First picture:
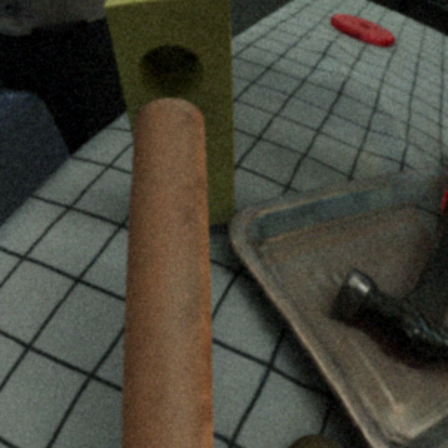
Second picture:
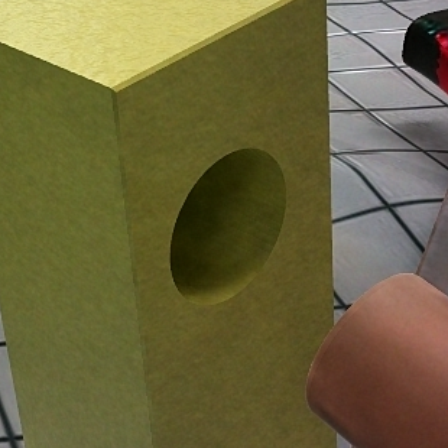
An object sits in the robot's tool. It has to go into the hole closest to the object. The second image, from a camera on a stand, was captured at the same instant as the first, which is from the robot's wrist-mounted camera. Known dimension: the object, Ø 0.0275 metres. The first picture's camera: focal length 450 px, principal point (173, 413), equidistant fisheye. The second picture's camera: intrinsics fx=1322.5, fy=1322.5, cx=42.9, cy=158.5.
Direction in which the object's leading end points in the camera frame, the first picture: [0.00, -0.99, 0.15]
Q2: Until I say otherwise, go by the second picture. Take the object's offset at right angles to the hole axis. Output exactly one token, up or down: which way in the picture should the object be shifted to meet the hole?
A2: up
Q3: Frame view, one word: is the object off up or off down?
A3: down
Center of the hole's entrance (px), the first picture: (170, 73)
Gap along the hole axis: 28.9 mm
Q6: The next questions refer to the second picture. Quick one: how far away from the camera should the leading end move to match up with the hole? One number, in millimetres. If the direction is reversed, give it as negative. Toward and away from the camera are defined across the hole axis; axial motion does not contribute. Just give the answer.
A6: -5.5
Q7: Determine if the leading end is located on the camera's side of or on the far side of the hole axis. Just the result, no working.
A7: Far side
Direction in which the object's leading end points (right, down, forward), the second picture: [-0.62, -0.51, 0.59]
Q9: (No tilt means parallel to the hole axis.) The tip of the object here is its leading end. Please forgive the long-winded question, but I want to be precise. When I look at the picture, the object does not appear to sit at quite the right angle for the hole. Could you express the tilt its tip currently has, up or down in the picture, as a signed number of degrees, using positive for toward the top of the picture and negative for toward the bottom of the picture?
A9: +10.2°
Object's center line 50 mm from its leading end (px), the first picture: (168, 218)
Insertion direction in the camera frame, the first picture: [0.00, -0.93, 0.37]
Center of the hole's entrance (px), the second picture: (230, 227)
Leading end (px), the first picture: (169, 120)
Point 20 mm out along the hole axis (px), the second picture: (320, 271)
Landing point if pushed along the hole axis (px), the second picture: (228, 272)
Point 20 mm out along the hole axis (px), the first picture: (170, 92)
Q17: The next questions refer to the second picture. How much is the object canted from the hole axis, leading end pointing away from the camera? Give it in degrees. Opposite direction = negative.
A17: -7.9
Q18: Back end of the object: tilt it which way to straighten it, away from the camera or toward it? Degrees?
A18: Toward the camera, 7.9°
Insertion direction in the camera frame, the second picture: [-0.63, -0.32, 0.71]
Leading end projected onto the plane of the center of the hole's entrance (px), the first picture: (169, 89)
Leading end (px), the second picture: (360, 340)
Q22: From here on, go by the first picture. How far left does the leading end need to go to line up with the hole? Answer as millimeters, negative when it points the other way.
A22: -0.1
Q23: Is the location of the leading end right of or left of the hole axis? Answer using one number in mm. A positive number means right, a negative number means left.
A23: -0.1
